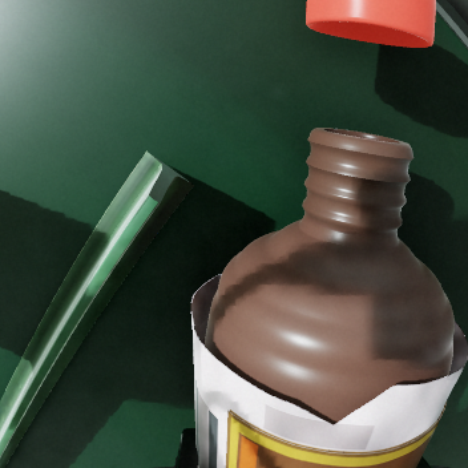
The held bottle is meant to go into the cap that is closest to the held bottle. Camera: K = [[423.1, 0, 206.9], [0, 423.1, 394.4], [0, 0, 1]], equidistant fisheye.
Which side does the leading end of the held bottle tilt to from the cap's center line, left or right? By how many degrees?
0°
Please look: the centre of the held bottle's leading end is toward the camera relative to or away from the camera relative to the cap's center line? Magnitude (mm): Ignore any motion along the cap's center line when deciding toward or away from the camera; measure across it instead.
0.1 mm toward
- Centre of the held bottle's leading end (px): x=362, y=134
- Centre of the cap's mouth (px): x=369, y=34
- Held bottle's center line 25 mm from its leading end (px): x=349, y=235
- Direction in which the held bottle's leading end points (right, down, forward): [0.00, -0.76, -0.65]
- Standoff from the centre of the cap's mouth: 24.2 mm
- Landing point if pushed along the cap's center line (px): x=371, y=34
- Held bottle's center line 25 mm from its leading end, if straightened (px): x=348, y=234
